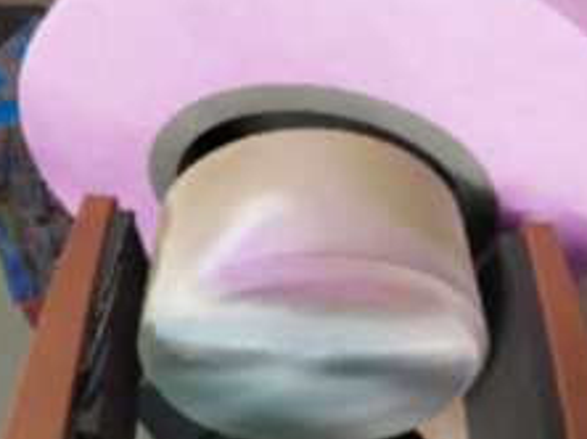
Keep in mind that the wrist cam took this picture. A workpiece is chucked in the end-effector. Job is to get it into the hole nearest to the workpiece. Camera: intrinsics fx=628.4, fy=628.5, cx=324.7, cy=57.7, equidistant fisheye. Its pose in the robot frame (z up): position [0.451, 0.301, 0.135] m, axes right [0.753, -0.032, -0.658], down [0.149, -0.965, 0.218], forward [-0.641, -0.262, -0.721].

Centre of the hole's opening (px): (319, 215)
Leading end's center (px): (310, 253)
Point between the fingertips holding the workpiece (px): (315, 272)
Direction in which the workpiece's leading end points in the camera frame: [-0.03, -0.52, 0.85]
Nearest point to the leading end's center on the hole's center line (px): (310, 264)
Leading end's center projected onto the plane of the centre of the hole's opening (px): (319, 203)
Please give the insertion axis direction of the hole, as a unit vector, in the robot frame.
[-0.46, 0.45, -0.77]
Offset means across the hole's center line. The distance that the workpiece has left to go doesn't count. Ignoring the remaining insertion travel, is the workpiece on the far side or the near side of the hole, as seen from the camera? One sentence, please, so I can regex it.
It is on the near side.
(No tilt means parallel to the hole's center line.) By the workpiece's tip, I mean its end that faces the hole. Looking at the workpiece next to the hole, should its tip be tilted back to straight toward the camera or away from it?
Its tip should be tilted back toward the camera.
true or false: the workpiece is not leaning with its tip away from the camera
false
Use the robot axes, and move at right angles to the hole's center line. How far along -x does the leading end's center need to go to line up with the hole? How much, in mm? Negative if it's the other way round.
1.2
